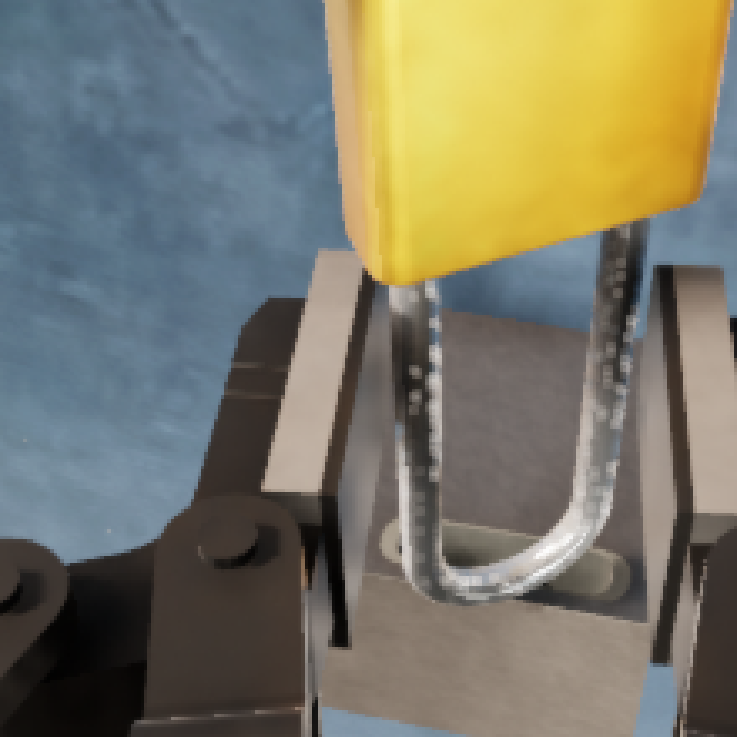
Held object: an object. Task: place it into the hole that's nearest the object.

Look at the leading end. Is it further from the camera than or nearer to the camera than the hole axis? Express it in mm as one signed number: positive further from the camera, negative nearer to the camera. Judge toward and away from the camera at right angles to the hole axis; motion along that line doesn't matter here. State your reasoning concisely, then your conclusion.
Leading end at (505, 591), hole at (504, 556)
Gap along the axis ≈ 2.3 mm
Pushed straight in, it lands at (505, 600)
Its miss has a component of 44.7 px nearer to the camera
Scale that way ≈ 5.82 px/mm
Offset = 44.7 / 5.82 = 7.7 mm
Answer: -7.7
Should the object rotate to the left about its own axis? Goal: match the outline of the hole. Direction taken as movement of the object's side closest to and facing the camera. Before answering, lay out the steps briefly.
Across its leading end, its midline runs from (463, 605) to (546, 576)
Matched to the hole, that would run from (461, 583) to (550, 599)
So it's rolled about 35° to the right
Answer: Yes
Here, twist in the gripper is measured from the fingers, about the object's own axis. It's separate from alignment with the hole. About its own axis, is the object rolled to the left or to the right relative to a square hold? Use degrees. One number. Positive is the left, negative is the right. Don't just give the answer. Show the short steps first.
Across its leading end, its midline runs from (463, 605) to (546, 576)
Square in the fingers, that would run from (460, 589) to (551, 593)
So it's rolled about 26° to the right
Answer: -26
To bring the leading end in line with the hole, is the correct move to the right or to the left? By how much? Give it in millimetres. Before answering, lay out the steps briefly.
Leading end at (505, 591), hole at (504, 556)
Gap along the axis ≈ 2.3 mm
Pushed straight in, it lands at (505, 600)
Its miss has a component of 2.8 px to the right
Scale that way ≈ 7.22 px/mm
Offset = 2.8 / 7.22 = 0.4 mm
Answer: Left, 0.4 mm
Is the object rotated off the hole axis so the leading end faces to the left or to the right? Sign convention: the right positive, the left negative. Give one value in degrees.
1
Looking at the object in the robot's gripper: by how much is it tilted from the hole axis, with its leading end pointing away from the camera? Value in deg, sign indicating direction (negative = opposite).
1
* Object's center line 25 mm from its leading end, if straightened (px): (512, 470)
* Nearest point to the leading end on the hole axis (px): (505, 546)
